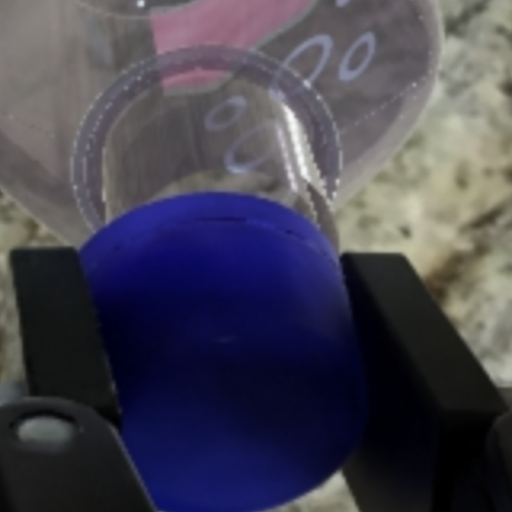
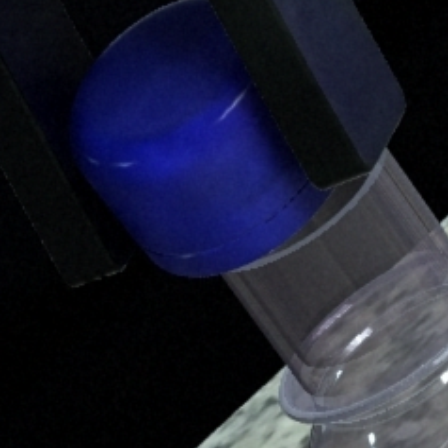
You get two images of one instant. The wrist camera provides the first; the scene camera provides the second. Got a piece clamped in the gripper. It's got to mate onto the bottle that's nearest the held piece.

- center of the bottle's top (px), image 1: (223, 256)
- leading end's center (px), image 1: (199, 293)
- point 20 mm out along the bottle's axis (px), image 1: (245, 359)
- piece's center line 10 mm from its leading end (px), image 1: (212, 365)
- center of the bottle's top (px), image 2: (297, 202)
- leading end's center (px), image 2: (247, 180)
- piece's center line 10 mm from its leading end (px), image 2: (203, 127)
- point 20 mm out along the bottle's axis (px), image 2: (207, 75)
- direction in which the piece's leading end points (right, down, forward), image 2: [0.49, 0.63, 0.60]
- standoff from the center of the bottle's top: 6.0 mm
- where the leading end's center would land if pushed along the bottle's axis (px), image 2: (274, 218)
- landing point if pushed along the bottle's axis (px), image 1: (194, 264)
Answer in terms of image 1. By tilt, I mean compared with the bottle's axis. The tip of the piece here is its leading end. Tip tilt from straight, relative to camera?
15° toward the camera.
